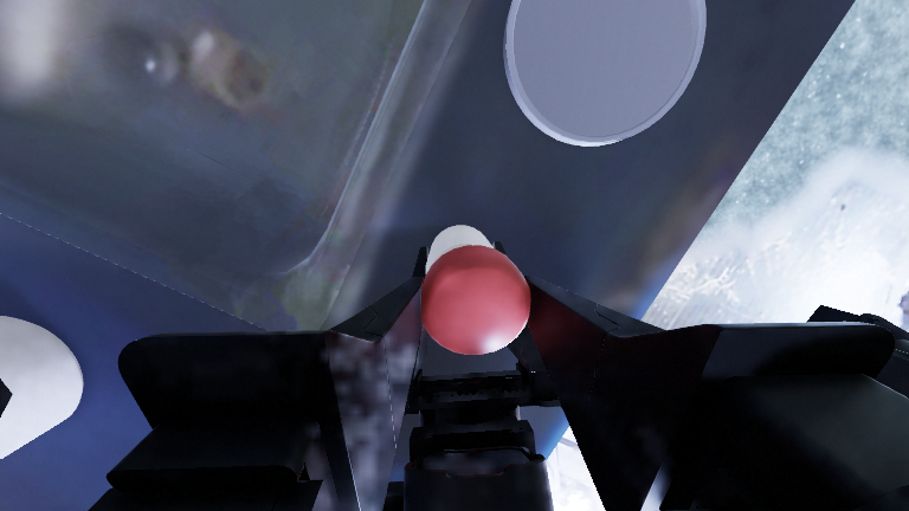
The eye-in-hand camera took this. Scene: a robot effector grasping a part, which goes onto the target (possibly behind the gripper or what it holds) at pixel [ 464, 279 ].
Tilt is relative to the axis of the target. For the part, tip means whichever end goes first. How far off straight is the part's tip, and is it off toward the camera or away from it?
6.2°, toward the camera
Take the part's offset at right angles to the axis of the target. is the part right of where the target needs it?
yes
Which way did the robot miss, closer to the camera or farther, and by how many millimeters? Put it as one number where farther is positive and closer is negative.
+2 mm
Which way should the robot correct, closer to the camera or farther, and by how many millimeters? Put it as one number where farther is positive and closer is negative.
-2 mm
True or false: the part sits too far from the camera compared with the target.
True
